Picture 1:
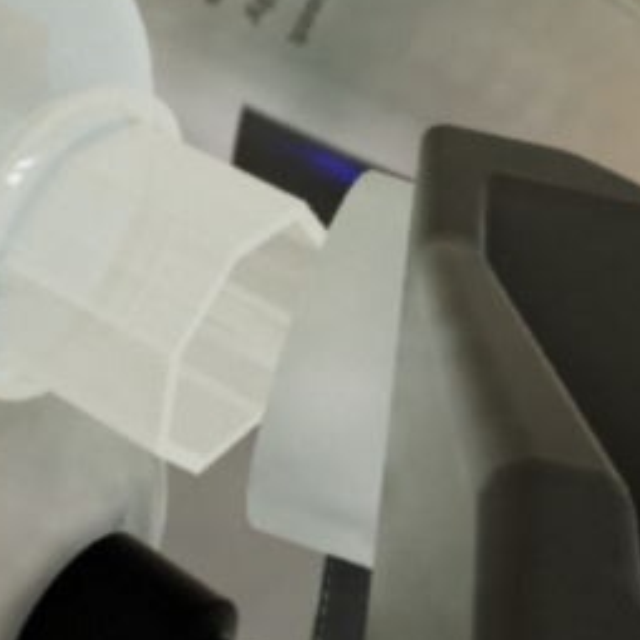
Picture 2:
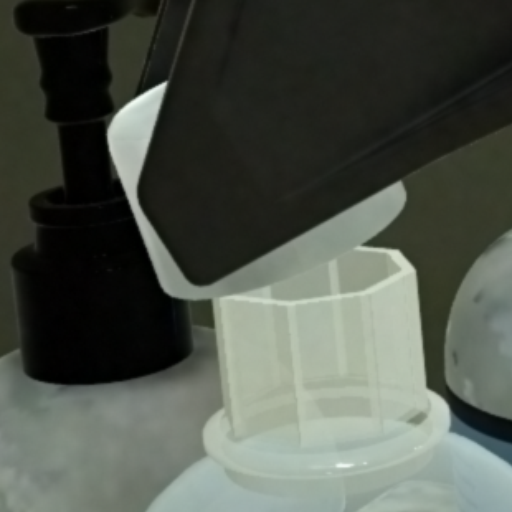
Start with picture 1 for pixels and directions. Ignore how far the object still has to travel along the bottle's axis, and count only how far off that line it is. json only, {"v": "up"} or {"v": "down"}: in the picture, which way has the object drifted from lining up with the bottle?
{"v": "up"}

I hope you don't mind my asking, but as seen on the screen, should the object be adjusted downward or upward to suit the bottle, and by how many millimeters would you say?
Downward, 2 mm

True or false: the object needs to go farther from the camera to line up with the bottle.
False

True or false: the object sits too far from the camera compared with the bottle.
True

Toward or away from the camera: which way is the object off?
Away from the camera

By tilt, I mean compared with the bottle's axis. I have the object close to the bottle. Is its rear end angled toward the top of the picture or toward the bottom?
Top

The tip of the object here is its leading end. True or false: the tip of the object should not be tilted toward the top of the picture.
False

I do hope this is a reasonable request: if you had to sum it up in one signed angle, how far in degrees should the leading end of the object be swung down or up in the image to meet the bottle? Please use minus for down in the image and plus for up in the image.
+9°

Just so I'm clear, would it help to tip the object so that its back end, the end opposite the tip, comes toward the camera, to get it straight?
Yes

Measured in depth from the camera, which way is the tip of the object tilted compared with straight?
Toward the camera

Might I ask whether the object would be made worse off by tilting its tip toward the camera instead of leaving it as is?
Yes
